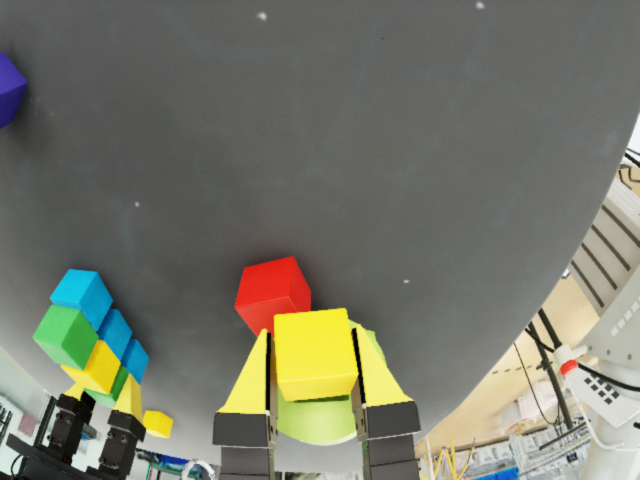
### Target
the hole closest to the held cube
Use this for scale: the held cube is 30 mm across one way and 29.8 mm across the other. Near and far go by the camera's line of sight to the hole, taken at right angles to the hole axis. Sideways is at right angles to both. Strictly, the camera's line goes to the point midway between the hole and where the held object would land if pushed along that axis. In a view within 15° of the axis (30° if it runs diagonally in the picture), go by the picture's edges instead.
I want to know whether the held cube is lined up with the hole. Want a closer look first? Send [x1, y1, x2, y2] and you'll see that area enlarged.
[270, 310, 400, 440]
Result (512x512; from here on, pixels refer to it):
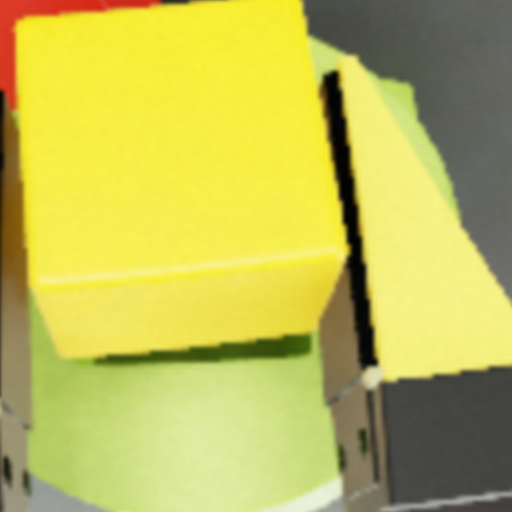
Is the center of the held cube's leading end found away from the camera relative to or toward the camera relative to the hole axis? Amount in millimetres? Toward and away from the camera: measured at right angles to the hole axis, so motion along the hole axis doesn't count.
Toward, 2 mm
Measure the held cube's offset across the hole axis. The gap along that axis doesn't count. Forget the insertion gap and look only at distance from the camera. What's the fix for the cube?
Move it away from the camera.
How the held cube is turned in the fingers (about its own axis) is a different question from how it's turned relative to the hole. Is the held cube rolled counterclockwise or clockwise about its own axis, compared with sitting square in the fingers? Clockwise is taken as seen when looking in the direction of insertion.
Counterclockwise
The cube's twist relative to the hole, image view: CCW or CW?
CCW
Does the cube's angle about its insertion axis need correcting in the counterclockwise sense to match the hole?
No.
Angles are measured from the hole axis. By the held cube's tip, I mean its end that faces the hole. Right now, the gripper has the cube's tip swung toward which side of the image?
Left
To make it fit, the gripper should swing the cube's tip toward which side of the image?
Right
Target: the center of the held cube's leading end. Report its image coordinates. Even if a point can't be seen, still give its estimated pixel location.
(175, 230)
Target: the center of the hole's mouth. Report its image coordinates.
(187, 252)
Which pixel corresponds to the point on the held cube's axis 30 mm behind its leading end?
(173, 132)
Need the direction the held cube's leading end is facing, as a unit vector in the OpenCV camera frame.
[-0.01, 0.68, 0.74]
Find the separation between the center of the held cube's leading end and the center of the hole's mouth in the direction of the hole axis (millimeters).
17 mm
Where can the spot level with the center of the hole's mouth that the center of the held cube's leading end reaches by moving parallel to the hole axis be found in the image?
(190, 267)
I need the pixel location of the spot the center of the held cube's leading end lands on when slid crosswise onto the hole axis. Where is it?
(172, 213)
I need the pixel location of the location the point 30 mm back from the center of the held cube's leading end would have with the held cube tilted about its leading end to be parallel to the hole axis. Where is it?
(139, 142)
